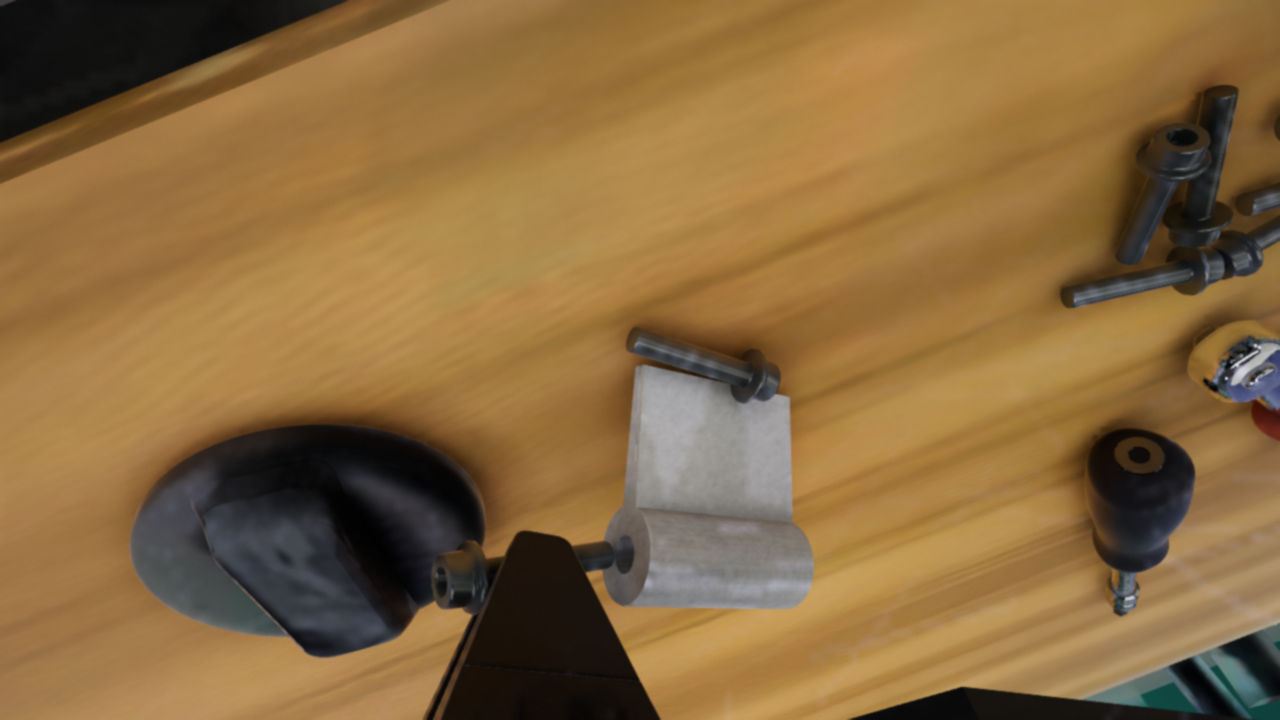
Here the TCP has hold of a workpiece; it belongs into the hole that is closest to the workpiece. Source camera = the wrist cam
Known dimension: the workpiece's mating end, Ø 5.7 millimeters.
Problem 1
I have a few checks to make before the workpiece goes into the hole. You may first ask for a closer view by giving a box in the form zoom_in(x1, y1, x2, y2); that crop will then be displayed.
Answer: zoom_in(540, 500, 640, 600)
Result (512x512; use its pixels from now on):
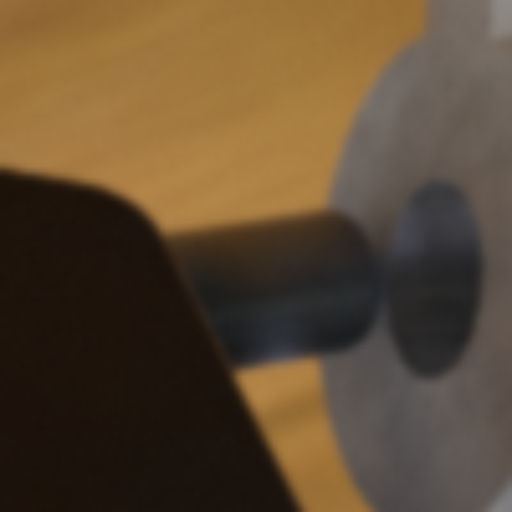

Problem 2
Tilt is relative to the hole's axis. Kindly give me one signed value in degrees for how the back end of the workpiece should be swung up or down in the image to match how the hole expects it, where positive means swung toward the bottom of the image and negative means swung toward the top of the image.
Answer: -10°

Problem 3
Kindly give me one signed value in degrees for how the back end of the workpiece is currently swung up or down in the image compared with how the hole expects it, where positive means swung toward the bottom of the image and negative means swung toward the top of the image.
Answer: +10°

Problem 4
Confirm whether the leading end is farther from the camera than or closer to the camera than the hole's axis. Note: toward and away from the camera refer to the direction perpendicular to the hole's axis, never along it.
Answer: Farther

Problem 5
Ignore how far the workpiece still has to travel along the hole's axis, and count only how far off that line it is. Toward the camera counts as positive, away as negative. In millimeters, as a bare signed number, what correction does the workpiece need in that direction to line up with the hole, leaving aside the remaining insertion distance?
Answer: 3.9

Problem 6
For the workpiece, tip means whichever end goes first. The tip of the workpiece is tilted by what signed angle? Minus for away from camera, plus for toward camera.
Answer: -7°

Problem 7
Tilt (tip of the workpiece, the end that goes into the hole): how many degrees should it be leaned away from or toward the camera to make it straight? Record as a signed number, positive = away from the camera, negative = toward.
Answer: -7°
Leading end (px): x=343, y=278
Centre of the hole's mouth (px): x=433, y=278
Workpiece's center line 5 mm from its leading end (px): x=243, y=294
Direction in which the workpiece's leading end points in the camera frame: [0.78, 0.04, 0.62]
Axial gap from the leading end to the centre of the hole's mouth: 2.1 mm
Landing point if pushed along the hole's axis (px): x=387, y=280
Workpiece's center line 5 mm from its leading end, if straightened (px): x=235, y=271
